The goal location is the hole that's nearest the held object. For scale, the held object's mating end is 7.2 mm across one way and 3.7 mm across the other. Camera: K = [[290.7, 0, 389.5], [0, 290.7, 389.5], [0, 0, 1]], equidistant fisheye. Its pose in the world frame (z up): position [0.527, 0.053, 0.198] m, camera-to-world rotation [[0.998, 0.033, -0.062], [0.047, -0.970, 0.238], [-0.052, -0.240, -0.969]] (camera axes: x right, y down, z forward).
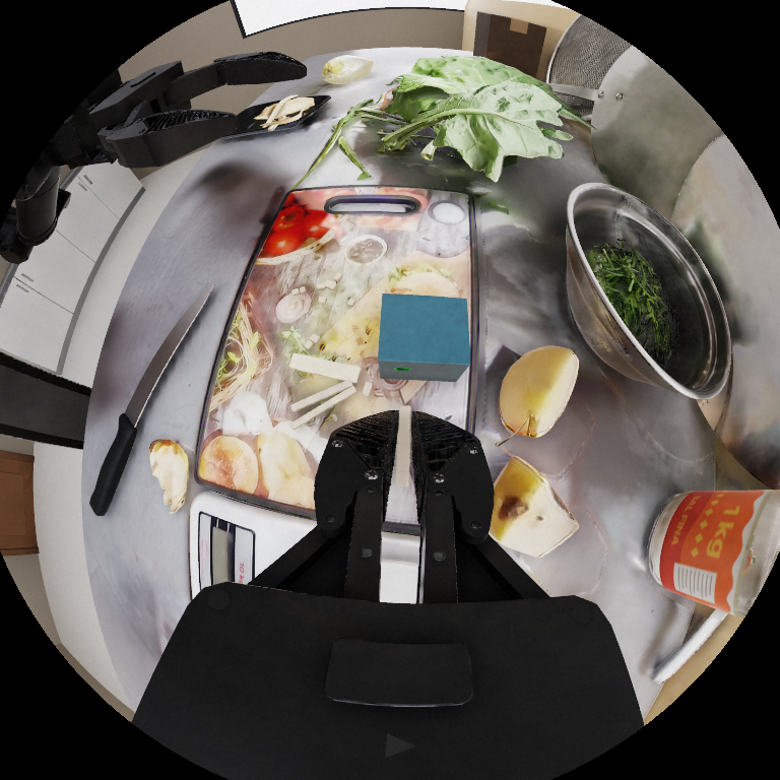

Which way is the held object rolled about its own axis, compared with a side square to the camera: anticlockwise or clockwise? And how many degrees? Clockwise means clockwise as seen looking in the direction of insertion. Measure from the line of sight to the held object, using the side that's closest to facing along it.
Unclear from this view: probably between 4° clockwise and 35° anticlockwise. A closer look or another angle would help.
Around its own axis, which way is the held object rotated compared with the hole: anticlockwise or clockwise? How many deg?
Can't tell exactly from this view: somewhere between 6° anticlockwise and 44° anticlockwise. I'd look again from closer, or from another side.
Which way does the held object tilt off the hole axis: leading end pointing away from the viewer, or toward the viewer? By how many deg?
away, 1°
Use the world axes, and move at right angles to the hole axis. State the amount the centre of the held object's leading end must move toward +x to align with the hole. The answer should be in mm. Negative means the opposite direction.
-2.8
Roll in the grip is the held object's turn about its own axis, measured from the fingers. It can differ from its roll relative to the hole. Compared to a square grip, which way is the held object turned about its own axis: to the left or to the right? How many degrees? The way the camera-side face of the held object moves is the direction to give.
Hard to tell from this view: probably between 24° left and 14° right. I'd look again from closer, or from another side.
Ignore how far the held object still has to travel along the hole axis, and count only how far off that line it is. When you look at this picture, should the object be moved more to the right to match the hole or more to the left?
left
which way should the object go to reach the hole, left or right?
left
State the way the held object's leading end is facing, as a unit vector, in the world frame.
[0.01, 1.00, -0.01]
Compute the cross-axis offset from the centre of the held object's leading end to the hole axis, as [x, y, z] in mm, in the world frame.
[-2.8, 0.0, -0.3]
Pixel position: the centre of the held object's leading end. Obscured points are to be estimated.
(405, 406)
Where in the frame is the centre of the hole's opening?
(402, 369)
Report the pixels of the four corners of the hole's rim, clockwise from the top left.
(396, 367), (409, 368), (408, 370), (395, 370)
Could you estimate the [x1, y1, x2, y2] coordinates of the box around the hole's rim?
[395, 367, 409, 370]
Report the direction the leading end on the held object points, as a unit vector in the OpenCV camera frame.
[0.06, -0.97, 0.25]
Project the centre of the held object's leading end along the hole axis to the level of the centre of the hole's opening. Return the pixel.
(407, 369)
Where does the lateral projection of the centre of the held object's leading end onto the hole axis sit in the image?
(401, 406)
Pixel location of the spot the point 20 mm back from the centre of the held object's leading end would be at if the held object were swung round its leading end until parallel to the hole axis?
(404, 440)
